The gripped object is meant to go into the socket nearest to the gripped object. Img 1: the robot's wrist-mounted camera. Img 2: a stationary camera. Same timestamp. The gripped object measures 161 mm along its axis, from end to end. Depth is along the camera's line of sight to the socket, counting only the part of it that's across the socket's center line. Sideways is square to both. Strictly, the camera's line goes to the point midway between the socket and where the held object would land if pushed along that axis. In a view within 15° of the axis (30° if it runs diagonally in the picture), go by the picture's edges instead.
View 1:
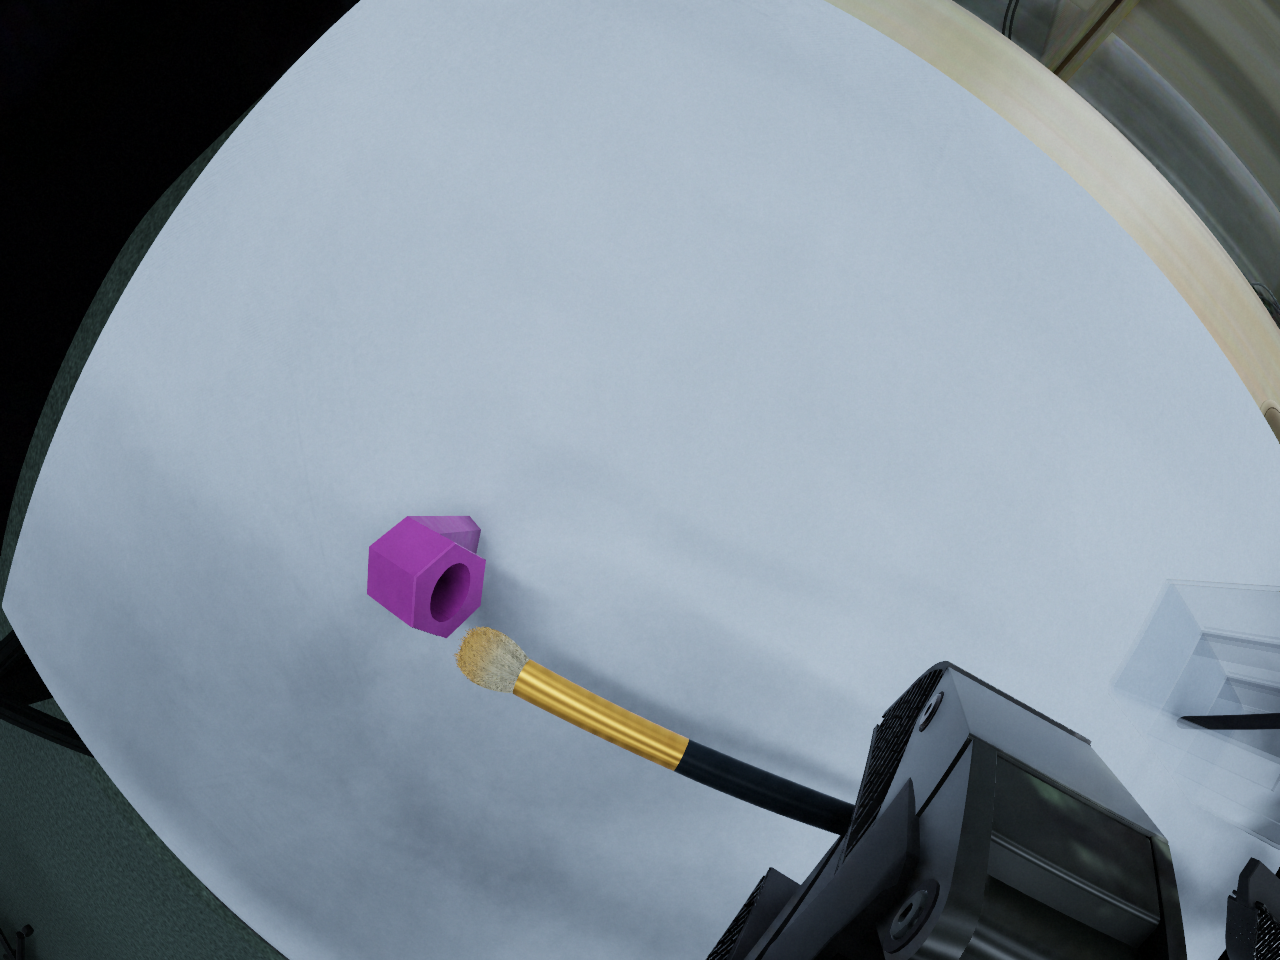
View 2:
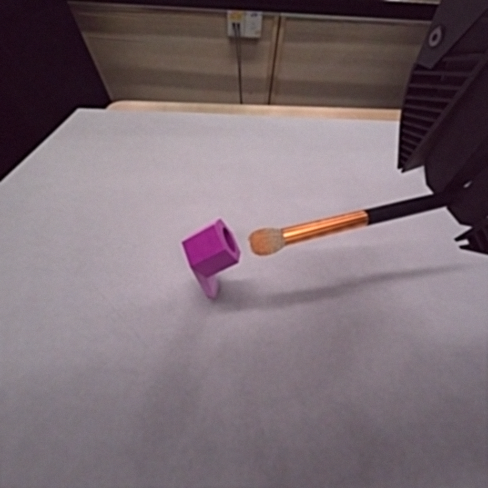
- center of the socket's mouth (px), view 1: x=450, y=592
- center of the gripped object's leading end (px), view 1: x=460, y=641
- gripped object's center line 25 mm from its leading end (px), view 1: x=562, y=697
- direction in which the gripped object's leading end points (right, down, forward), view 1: [-0.90, -0.40, 0.17]
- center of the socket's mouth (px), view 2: x=229, y=239
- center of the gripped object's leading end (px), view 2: x=248, y=245
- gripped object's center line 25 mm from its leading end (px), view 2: x=303, y=232
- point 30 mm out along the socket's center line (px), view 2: x=288, y=209
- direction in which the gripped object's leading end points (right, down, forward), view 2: [-0.97, 0.23, -0.03]
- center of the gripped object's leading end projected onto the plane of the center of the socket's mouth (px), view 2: x=232, y=253
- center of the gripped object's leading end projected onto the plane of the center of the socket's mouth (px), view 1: x=436, y=625
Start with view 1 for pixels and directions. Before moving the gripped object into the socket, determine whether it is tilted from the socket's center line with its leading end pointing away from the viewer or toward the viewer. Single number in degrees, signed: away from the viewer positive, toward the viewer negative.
-19.2
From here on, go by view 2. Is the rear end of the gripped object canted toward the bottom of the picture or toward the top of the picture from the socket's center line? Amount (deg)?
13.7° down
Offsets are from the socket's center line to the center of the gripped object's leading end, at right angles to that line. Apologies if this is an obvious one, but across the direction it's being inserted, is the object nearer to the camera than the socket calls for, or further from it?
nearer
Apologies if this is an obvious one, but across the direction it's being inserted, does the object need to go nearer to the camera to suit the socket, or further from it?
further
